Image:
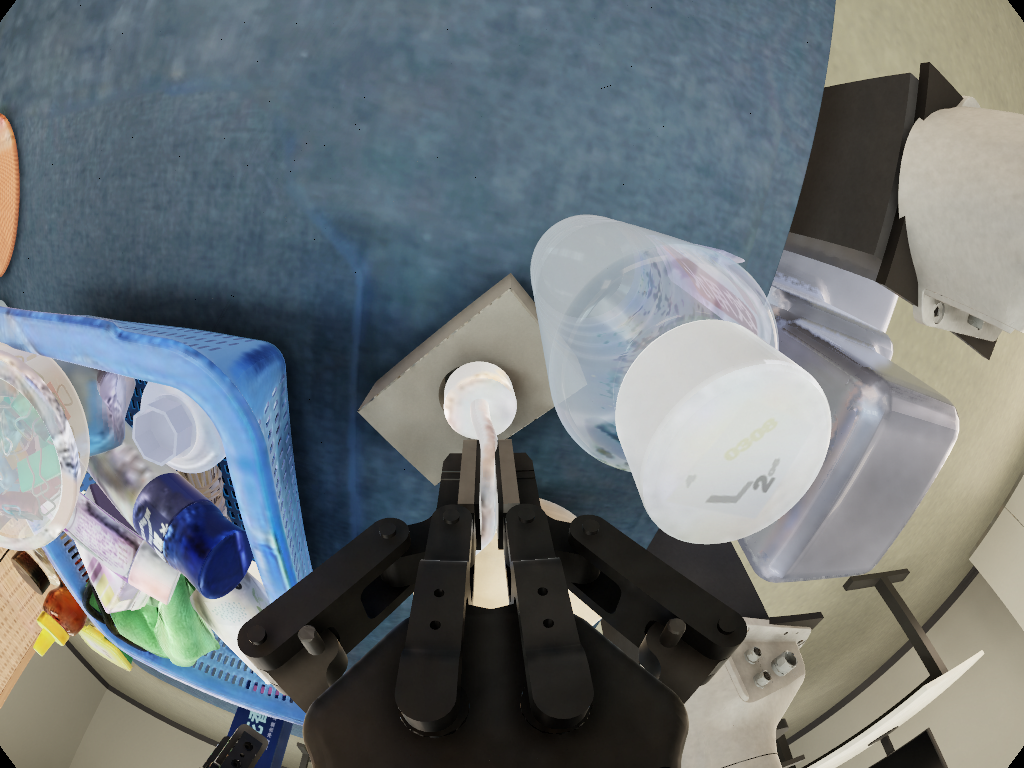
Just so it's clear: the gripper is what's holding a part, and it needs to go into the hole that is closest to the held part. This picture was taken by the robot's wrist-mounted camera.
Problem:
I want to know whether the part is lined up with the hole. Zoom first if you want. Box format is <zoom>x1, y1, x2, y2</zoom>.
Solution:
<zoom>410, 320, 600, 510</zoom>
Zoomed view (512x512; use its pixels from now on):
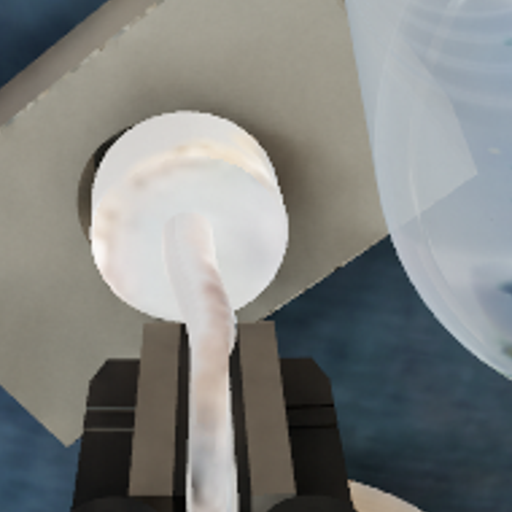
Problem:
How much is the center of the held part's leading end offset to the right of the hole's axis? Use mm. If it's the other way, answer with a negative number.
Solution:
2.1
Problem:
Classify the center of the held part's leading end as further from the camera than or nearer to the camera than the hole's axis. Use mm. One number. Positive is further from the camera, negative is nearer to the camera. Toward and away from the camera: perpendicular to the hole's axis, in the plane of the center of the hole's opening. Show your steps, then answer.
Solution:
Leading end at [184, 193], hole at [170, 206]
Gap along the axis ≈ 2.4 mm
Pushed straight in, it lands at [185, 187]
Its miss has a component of 22.0 px nearer to the camera
Scale that way ≈ 5.24 px/mm
Offset = 22.0 / 5.24 = 4.2 mm
Answer: -4.2
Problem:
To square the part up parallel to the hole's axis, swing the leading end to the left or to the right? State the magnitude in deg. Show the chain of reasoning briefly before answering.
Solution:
Leading end at [184, 193]
50 mm back along its center line: [203, 362]
If it were straight, that would be at [160, 362]
The difference has a component of 42.3 px to the right
At about 7.68 px/mm, that's 42.3 / 7.68 = 5.5 mm
Its back end leans asin(5.5 / 50) = 6° that way, so its leading end points to the left
Answer: 6° right
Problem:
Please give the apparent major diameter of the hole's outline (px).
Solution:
188
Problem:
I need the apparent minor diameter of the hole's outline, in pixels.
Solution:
167
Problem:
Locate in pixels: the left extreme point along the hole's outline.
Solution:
[77, 192]
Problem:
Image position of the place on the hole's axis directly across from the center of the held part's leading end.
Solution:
[169, 213]
